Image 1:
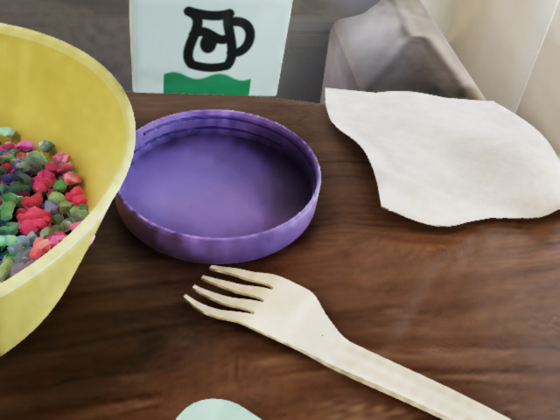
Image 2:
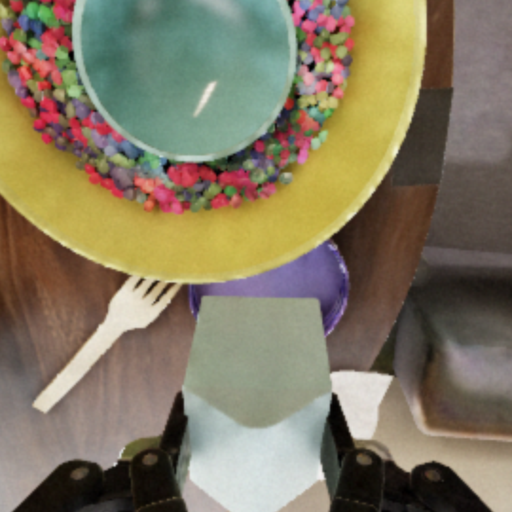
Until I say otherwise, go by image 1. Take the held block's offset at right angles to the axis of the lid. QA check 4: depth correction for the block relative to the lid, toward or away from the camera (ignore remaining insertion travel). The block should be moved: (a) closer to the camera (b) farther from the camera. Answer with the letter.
b
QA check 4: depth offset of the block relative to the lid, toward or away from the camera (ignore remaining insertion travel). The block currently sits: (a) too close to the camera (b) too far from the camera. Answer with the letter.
a
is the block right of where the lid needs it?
no
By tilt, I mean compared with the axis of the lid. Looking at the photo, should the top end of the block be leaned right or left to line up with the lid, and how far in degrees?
Left, 4°
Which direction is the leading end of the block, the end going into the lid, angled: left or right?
left
